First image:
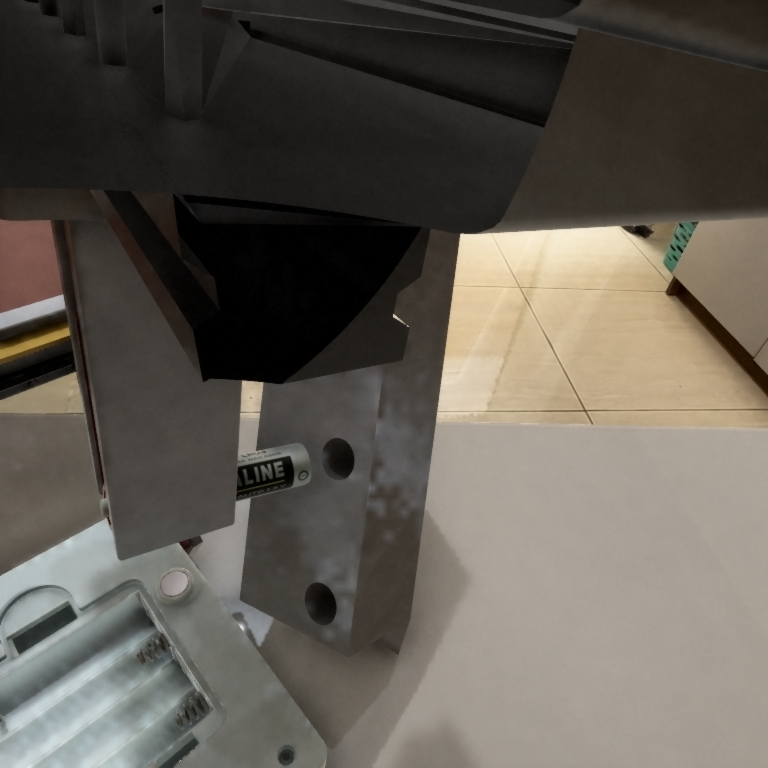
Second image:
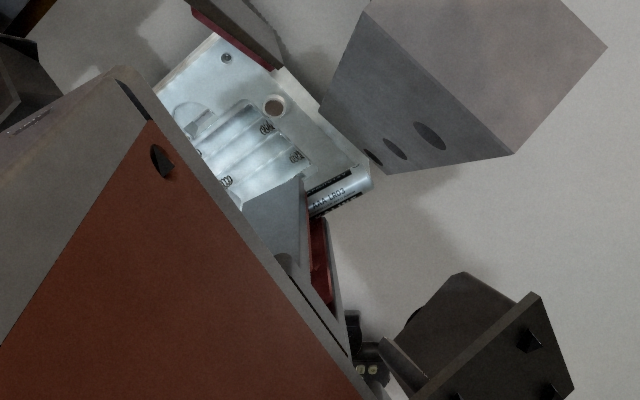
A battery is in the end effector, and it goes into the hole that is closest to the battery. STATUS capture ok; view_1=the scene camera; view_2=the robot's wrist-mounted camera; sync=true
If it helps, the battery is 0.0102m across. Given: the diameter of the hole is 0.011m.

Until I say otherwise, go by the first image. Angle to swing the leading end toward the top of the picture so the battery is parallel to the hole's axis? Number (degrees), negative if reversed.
-4
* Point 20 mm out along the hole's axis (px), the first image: [282, 467]
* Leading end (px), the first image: [303, 463]
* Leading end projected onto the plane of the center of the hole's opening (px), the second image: [393, 147]
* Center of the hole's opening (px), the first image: [337, 459]
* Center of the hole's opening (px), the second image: [394, 149]
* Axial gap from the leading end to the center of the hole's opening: 12.3 mm
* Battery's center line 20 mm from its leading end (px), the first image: [222, 481]
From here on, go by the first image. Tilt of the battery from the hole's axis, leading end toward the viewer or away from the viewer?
Toward
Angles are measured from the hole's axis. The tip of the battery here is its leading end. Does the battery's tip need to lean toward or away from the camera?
It needs to lean away from the camera.
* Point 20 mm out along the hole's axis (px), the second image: [355, 192]
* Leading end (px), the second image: [369, 174]
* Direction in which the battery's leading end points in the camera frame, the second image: [0.88, -0.46, -0.13]
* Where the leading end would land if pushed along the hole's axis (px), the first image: [335, 458]
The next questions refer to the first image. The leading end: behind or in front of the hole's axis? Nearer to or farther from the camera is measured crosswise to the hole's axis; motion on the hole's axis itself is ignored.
Behind
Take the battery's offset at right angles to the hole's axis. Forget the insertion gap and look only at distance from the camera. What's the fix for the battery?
Move it toward the camera.
